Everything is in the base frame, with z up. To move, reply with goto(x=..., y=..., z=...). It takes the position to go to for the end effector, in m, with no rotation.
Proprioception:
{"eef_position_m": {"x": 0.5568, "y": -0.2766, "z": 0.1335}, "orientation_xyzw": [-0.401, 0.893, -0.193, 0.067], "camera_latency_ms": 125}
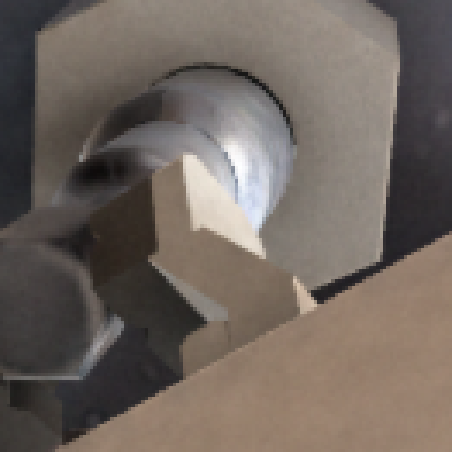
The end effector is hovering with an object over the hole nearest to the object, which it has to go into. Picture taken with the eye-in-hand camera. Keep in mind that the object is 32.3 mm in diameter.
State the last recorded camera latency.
125 ms

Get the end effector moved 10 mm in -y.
goto(x=0.5568, y=-0.2866, z=0.1335)
